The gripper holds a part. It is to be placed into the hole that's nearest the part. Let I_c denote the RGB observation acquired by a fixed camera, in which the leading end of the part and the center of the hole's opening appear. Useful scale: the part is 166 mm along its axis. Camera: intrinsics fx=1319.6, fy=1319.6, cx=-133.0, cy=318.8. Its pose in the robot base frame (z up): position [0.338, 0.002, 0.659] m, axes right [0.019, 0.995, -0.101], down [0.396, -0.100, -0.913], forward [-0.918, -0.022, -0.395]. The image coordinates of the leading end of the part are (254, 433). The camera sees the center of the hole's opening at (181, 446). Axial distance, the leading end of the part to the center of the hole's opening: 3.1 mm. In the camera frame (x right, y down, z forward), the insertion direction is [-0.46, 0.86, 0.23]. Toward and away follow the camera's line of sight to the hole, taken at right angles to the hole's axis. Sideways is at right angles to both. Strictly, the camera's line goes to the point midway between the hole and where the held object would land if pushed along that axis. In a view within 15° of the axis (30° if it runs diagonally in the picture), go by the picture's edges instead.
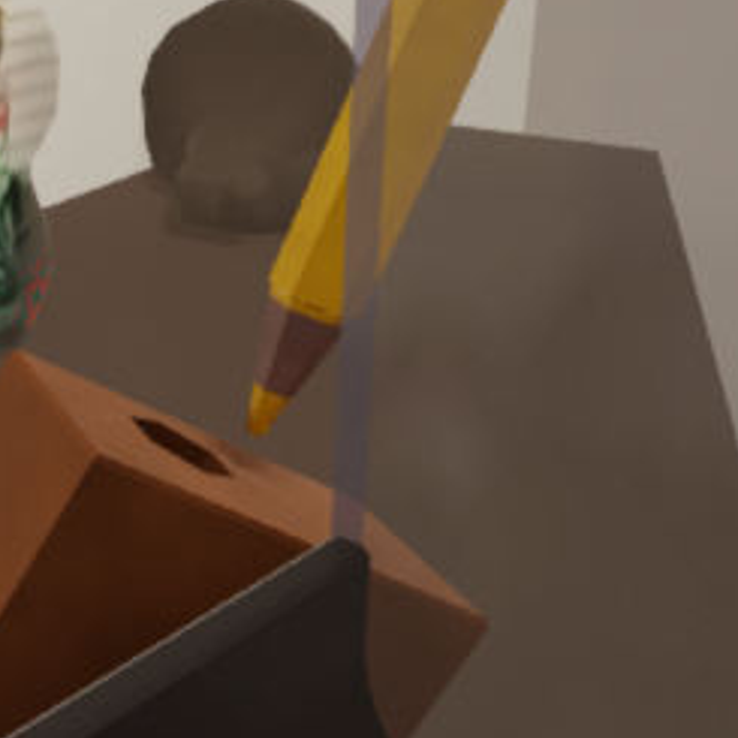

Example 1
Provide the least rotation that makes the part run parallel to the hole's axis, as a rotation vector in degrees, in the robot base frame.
[-10, -2, 0]

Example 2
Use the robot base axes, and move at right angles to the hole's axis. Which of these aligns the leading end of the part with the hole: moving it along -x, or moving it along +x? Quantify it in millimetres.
+x, 2.0 mm

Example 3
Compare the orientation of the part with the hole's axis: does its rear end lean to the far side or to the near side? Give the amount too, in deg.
Near side, 6.6°

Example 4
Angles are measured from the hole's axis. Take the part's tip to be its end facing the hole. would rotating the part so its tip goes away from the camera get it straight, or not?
no

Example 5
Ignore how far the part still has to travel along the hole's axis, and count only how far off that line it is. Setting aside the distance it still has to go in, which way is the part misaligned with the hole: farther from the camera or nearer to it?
Farther

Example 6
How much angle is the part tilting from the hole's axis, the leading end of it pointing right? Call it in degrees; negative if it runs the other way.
7.7

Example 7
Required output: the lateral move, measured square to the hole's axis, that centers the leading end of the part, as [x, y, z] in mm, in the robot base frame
[2.0, -4.6, 3.4]

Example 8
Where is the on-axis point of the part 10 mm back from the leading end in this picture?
(304, 321)

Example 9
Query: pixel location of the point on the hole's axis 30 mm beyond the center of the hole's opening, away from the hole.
(392, 106)

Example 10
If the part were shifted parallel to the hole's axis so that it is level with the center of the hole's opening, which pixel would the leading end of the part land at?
(233, 465)

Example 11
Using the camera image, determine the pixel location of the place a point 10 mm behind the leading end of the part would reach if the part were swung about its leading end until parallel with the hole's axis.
(321, 327)
